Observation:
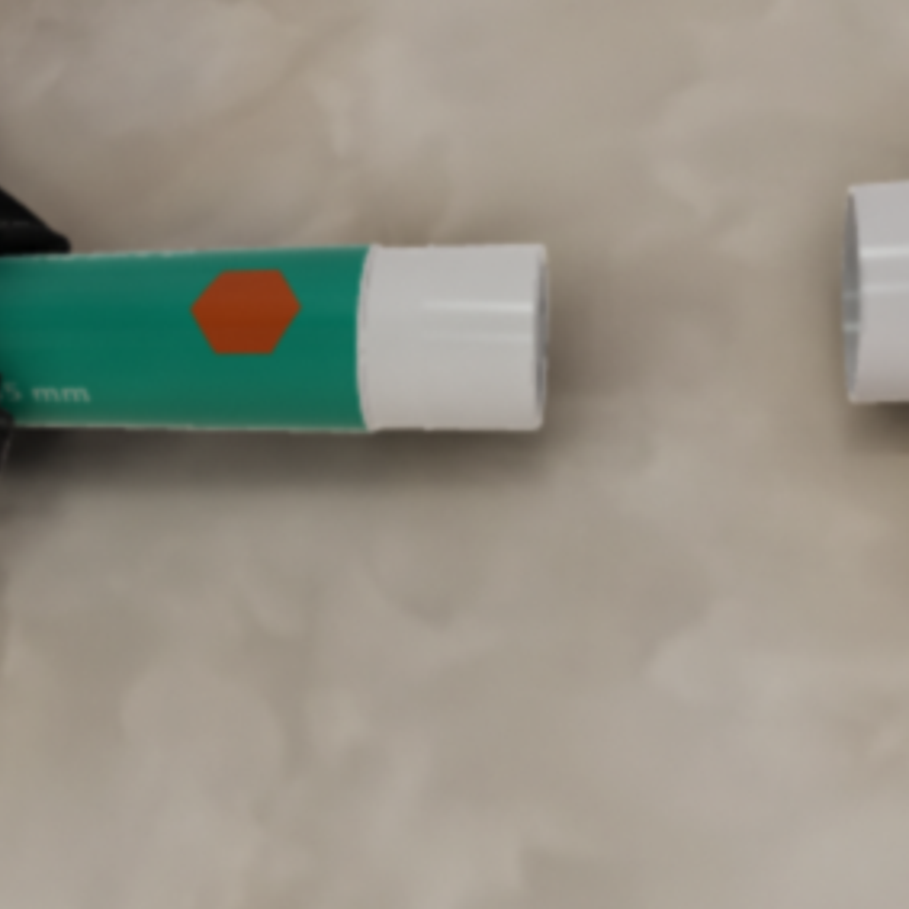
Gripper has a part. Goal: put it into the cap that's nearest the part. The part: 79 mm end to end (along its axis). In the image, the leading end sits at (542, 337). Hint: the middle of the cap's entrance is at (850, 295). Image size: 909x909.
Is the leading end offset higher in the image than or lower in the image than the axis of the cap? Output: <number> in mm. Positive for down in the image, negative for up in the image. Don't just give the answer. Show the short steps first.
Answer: Leading end at (542, 337), cap at (850, 295)
Gap along the axis ≈ 25.8 mm
Pushed straight in, it lands at (854, 321)
Its miss has a component of 26.4 px down in the image
Scale that way ≈ 11.28 px/mm
Offset = 26.4 / 11.28 = 2.3 mm
So: 2.3
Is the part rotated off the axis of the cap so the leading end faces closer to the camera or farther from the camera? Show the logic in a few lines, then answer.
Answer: If it were straight, the part would be seen about 96° from end-on
It's seen about 93° from end-on
Its back end leans 96 - 93 = 3° closer to the camera, so its leading end points farther from the camera
So: Farther
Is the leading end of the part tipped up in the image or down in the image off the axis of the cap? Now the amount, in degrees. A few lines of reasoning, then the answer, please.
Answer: Leading end at (542, 337)
50 mm back along its center line: (63, 340)
If it were straight, that would be at (73, 361)
The difference has a component of 21.2 px up in the image
At about 8.94 px/mm, that's 21.2 / 8.94 = 2.4 mm
Its back end leans asin(2.4 / 50) = 3° that way, so its leading end points down in the image
So: 3 degrees down
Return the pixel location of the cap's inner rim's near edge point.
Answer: (859, 293)
